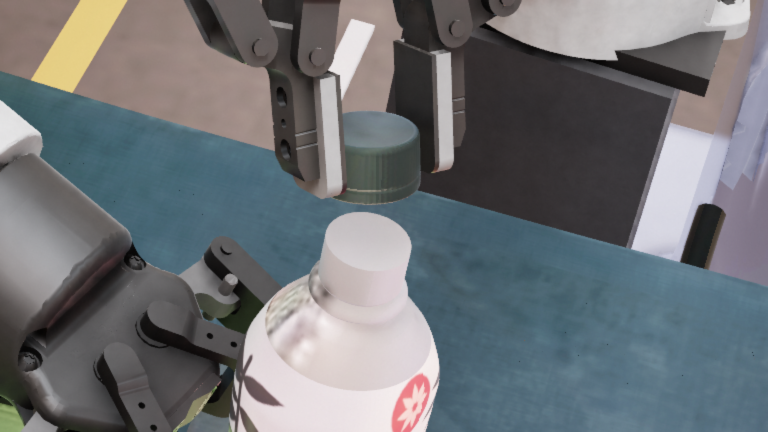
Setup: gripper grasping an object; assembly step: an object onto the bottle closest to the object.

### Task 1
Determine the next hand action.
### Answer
Tilt the object's rear end 10° to the right and 14° nearer to the camera, pivoting on its bottom. Move the object 3.9 mm to the right and 2.3 mm further from the camera. Then guide it straight on.
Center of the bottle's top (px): (368, 240)
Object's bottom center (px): (367, 182)
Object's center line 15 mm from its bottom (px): (368, 137)
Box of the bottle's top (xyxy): [325, 212, 411, 270]
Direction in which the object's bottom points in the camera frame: [-0.02, 0.90, 0.44]
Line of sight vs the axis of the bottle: 49°
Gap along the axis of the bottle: 24.4 mm
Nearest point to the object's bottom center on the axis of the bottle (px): (381, 180)
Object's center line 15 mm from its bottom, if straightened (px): (375, 144)
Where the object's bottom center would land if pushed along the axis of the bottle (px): (355, 242)
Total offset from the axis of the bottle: 4.6 mm
